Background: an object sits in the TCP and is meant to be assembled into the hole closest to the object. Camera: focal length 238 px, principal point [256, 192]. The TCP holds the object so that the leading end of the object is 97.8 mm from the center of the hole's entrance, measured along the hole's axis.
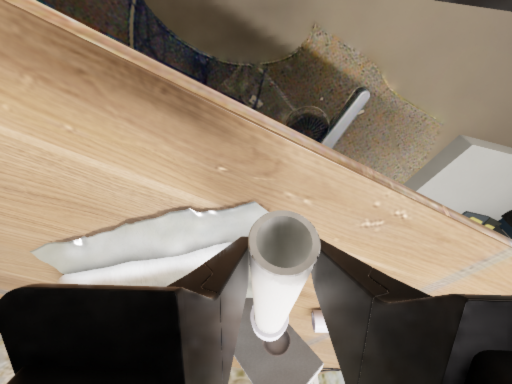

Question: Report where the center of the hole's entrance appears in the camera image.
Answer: [276, 339]

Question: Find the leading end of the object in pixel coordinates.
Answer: [268, 321]

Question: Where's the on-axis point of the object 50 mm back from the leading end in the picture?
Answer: [270, 311]

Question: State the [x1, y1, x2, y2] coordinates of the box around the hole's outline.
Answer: [262, 325, 289, 355]

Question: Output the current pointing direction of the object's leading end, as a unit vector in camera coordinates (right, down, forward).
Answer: [0.02, 0.60, 0.80]

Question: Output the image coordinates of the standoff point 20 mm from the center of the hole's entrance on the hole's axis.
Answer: [275, 334]

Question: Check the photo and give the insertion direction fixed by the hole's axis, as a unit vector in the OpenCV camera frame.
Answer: [0.10, 0.74, 0.67]

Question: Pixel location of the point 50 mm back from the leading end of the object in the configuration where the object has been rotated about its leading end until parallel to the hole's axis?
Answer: [264, 298]

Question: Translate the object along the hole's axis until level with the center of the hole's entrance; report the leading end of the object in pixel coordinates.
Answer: [274, 350]

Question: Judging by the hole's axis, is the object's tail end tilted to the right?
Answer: yes

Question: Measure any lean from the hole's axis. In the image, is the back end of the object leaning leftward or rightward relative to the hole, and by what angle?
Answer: Rightward, 3°

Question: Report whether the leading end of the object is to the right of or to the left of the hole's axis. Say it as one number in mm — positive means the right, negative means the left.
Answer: -4.9

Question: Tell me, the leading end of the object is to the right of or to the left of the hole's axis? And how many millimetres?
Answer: left, 4.9 mm

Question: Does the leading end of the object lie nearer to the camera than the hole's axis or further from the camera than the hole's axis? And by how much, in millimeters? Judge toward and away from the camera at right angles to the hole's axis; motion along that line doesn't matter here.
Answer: nearer, 11.5 mm

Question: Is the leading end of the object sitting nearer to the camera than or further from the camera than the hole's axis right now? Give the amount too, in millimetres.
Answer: nearer, 11.5 mm

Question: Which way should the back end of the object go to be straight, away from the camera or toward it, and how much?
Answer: Away from the camera, 12 degrees.
